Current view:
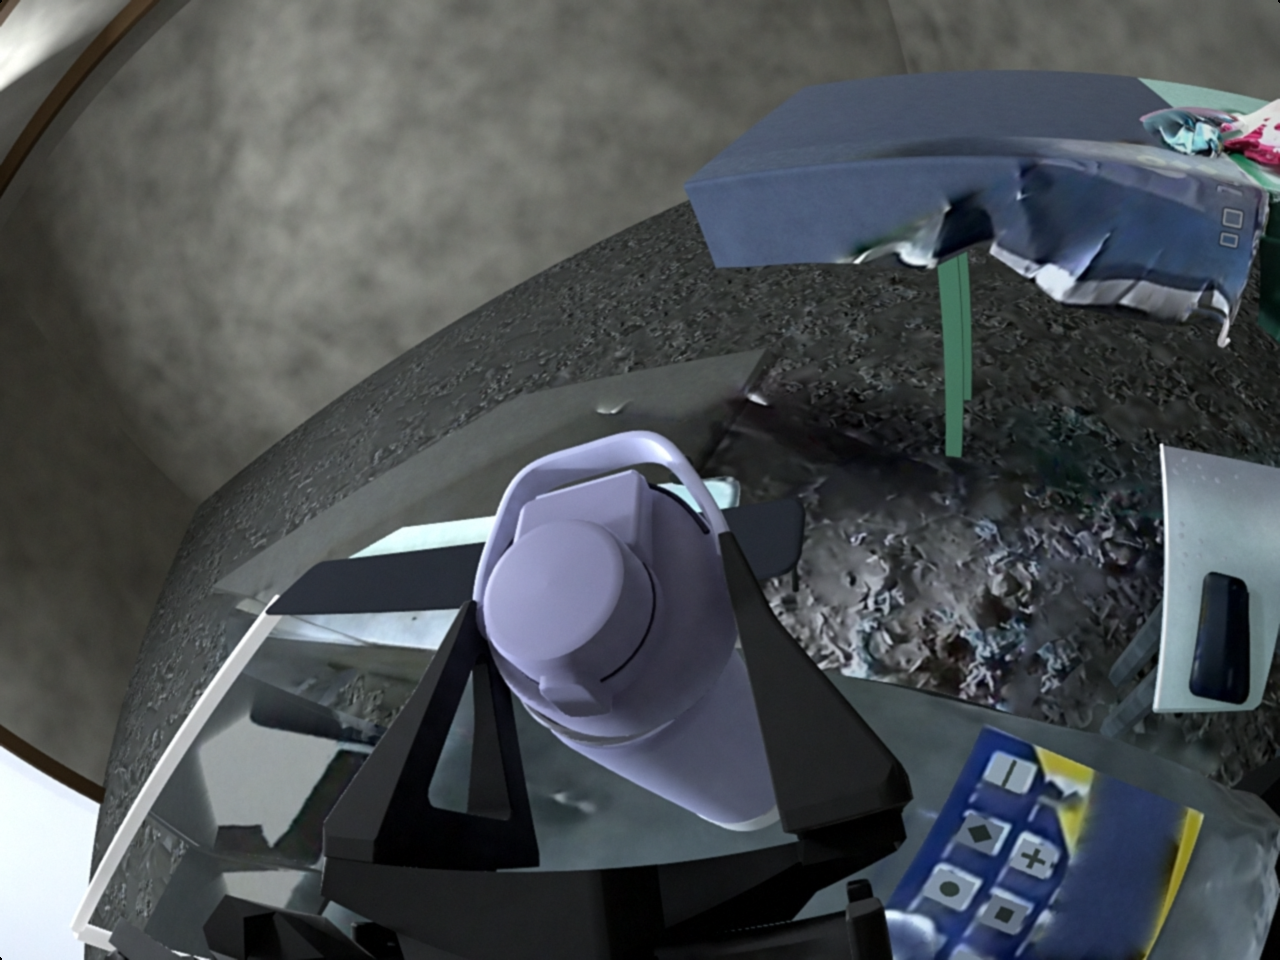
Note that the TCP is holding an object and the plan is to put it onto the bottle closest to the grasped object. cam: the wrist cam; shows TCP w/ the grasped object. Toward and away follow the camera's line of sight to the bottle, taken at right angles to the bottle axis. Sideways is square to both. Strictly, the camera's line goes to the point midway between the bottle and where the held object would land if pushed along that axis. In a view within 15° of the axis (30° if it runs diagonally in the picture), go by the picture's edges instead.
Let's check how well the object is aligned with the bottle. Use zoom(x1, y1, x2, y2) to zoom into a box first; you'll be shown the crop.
zoom(460, 410, 850, 800)
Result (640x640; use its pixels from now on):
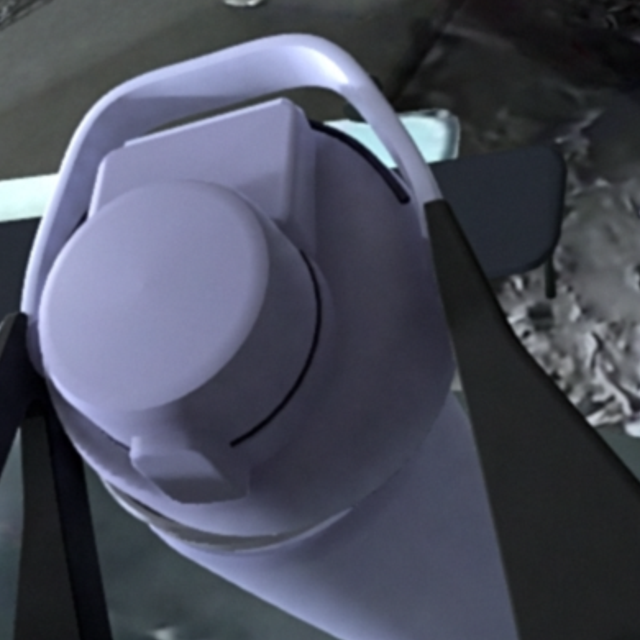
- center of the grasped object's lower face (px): [266, 344]
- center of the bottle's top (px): [228, 371]
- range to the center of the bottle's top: 17.0 cm
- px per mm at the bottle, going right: 5.3
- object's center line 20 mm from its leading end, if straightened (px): [216, 286]
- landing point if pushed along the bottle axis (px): [280, 359]
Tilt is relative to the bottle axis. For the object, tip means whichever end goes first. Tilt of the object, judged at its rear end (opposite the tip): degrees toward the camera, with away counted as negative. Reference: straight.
5°
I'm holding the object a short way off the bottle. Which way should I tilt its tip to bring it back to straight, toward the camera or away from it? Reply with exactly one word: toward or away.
toward
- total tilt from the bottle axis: 6 deg
